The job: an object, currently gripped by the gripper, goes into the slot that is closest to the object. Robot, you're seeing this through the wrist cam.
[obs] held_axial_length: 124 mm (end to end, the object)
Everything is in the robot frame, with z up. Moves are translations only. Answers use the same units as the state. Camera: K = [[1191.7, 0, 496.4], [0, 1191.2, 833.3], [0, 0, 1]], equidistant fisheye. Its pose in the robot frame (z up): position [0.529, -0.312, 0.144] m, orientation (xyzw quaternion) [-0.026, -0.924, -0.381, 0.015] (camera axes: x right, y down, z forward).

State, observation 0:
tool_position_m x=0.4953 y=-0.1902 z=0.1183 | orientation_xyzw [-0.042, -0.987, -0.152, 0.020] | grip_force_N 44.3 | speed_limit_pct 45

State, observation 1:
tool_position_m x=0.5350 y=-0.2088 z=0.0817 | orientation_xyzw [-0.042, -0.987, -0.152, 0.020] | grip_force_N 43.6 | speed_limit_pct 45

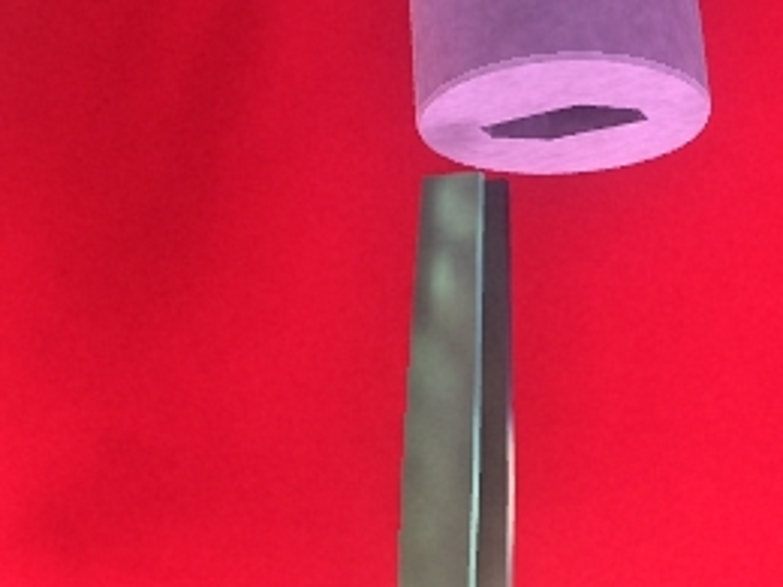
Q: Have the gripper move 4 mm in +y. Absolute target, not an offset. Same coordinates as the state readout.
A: x=0.5350 y=-0.2048 z=0.0817
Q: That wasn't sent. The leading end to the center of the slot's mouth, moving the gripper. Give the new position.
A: x=0.5270 y=-0.2123 z=0.0790
